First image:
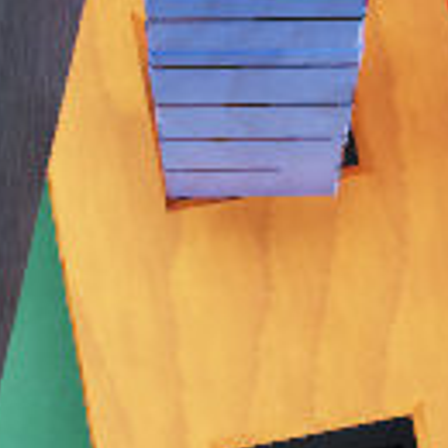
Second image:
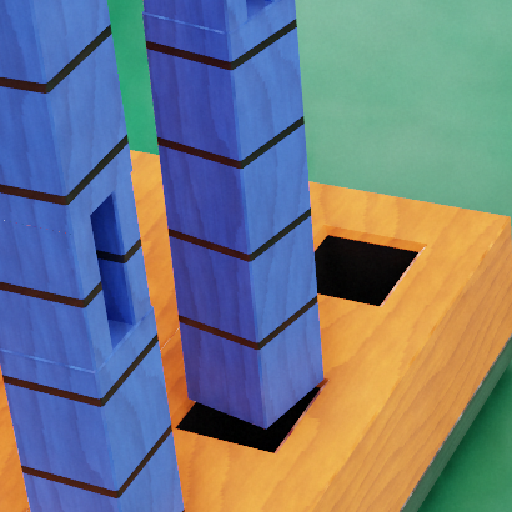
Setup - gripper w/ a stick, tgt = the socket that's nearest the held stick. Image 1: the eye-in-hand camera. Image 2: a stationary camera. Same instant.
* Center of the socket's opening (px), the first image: [251, 89]
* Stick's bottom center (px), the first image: [251, 112]
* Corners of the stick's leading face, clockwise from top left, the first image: [166, 29], [333, 27], [337, 196], [167, 198]
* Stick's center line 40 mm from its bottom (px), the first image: [252, 12]
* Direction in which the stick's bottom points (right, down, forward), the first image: [-0.01, 0.35, 0.94]
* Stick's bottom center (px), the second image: [255, 389]
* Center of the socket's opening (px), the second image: [247, 402]
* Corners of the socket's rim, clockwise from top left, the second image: [222, 357], [324, 380], [274, 450], [169, 424]
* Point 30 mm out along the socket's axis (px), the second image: [225, 225]
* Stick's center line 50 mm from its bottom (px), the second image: [225, 75]
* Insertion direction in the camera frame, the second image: [0.15, 0.83, 0.54]
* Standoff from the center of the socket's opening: 0.9 mm
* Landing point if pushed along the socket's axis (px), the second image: [256, 394]
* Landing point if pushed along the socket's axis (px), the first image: [251, 114]
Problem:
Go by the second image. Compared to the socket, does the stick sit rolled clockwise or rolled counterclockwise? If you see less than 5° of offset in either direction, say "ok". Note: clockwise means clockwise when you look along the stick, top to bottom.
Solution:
Clockwise
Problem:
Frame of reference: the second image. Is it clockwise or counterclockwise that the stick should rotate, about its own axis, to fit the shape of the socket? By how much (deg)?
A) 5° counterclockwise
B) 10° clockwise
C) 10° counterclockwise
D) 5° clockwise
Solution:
C
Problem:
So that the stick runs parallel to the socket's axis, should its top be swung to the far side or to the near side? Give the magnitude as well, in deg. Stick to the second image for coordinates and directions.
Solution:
Near side, 2°
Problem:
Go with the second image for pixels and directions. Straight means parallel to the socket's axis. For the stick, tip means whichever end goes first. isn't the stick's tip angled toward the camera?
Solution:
yes
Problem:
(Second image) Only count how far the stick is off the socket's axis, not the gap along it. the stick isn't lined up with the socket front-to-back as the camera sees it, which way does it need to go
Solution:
forward, toward the camera
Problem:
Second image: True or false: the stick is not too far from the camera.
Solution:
False
